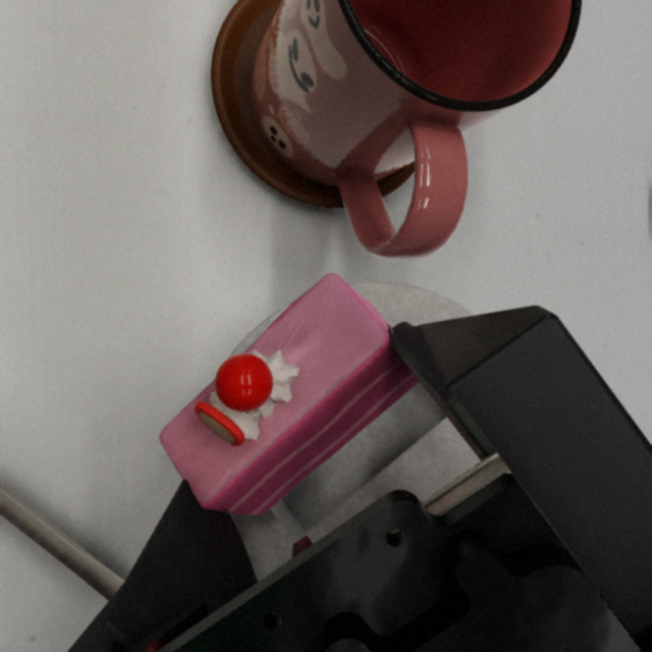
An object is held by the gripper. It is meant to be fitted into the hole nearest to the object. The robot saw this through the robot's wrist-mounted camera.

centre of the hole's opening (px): (349, 440)
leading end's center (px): (315, 412)
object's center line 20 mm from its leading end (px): (286, 402)
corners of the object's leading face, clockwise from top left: (214, 451), (372, 305), (431, 371), (261, 524)
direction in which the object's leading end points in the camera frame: [0.38, 0.25, 0.89]
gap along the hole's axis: 26.2 mm
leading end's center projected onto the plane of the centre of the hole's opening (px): (341, 435)
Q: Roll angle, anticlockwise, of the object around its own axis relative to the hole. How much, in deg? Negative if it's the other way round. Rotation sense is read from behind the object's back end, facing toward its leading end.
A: -2
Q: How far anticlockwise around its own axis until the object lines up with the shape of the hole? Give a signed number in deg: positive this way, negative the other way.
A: 2
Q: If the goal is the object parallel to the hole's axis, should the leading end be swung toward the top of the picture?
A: no
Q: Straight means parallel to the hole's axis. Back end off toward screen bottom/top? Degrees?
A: Toward screen bottom, 9°
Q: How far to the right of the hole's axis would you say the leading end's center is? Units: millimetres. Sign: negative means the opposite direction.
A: -2.6
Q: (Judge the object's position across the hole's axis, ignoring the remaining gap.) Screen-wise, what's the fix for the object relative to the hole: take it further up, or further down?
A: Take it further down on the screen.
